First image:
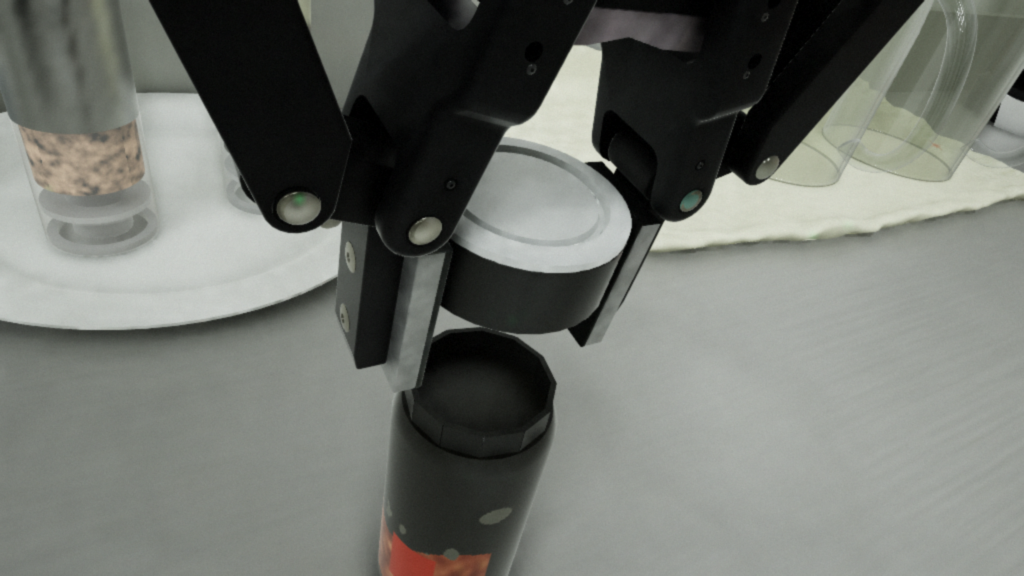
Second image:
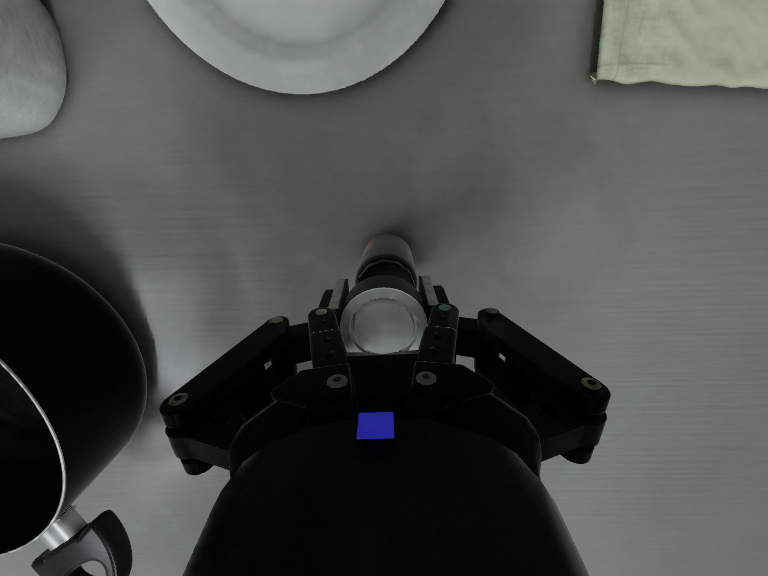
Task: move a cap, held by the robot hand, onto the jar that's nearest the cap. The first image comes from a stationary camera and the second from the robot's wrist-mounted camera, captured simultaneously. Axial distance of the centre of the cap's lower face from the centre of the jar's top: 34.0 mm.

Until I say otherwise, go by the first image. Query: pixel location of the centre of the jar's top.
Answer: (482, 376)
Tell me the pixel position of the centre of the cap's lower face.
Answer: (506, 260)
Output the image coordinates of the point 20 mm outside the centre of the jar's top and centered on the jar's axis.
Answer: (496, 312)
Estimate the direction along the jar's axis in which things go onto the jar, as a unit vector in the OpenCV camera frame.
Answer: [-0.18, 0.79, 0.59]
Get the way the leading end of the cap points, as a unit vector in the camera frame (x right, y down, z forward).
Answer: [-0.23, 0.73, 0.64]
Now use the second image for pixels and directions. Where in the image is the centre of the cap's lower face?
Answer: (384, 312)
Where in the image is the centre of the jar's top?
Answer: (385, 290)
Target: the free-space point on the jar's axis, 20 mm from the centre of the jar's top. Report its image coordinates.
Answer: (385, 301)
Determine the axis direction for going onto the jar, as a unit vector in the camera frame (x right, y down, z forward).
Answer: [0.02, -0.32, 0.95]
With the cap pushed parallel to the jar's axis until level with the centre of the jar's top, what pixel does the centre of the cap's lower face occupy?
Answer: (385, 290)
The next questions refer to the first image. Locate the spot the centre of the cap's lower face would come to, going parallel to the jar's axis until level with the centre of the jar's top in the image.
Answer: (481, 377)
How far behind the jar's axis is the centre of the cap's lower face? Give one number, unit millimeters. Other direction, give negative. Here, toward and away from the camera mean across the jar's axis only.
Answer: -0.4
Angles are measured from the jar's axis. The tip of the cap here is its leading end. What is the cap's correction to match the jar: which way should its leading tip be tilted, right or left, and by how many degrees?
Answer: Right, 3.6 degrees
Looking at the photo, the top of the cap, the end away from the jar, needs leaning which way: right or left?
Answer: left
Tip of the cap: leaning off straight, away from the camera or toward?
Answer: Away
